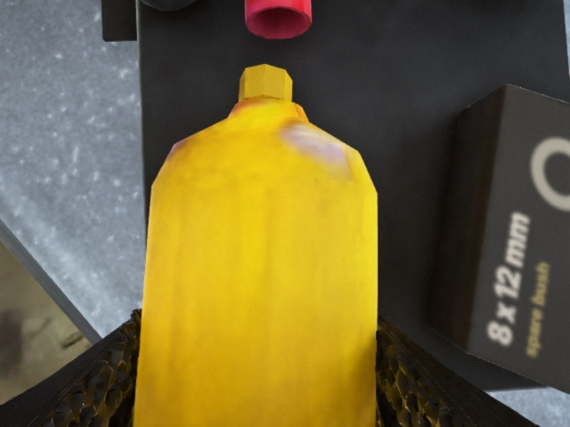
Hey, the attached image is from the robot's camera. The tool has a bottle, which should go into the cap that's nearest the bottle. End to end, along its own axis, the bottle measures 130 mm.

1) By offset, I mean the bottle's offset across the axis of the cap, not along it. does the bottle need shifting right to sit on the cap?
yes
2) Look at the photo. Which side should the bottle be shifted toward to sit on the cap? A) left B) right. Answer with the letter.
B
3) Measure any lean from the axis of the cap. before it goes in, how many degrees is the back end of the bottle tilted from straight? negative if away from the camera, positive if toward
+12°
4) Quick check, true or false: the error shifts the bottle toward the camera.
True
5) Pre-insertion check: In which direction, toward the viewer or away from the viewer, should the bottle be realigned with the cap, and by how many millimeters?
Away from the viewer, 2.9 mm
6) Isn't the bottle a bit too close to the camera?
Yes
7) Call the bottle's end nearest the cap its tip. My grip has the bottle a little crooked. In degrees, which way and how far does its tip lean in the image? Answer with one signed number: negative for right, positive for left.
-3°
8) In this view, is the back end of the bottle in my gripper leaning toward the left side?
Yes
